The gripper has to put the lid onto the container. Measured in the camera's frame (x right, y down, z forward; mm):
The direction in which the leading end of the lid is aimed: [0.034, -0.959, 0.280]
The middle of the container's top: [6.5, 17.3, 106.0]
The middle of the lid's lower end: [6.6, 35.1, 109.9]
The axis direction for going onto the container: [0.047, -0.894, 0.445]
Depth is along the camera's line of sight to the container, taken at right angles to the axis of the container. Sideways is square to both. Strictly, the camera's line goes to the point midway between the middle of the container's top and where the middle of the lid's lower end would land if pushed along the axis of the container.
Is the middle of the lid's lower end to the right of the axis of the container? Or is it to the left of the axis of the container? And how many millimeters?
0 mm
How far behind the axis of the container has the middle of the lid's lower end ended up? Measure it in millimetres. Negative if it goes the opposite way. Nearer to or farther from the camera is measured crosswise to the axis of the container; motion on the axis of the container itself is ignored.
11
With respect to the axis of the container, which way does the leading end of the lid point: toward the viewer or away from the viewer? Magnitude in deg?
toward, 10.2 degrees
